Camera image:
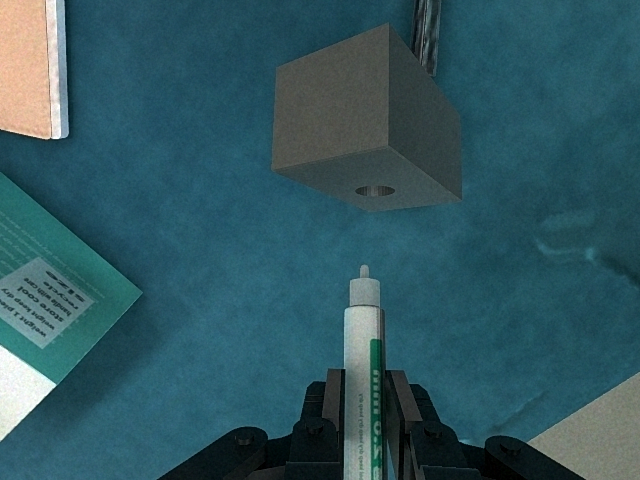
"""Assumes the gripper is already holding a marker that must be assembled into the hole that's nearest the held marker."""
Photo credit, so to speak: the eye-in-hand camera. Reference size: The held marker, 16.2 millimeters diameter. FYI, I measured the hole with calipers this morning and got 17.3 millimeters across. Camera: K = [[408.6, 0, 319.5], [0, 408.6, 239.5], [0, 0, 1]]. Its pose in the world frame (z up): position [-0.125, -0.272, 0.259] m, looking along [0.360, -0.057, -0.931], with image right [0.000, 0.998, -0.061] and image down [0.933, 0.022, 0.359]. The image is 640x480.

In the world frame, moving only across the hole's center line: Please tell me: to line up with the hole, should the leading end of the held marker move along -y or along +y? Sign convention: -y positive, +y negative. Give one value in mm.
-4
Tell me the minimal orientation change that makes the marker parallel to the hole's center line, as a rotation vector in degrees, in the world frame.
[0, 12, 0]
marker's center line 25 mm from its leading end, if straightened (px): [363, 325]
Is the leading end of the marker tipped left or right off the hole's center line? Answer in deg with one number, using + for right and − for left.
-1
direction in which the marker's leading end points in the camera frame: [0.03, -0.94, 0.35]
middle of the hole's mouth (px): [375, 191]
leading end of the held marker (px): [364, 264]
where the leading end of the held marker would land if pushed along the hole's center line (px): [365, 190]
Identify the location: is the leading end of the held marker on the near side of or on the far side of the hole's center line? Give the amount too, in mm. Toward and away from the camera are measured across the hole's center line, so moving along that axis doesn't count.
2 mm to the near side
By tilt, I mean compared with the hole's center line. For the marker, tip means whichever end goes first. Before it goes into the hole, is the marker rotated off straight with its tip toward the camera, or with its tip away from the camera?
It's rotated with its tip away from the camera.
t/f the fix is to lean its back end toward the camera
false
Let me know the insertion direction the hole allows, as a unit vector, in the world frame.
[-0.87, 0.00, -0.50]
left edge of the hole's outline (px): [355, 191]
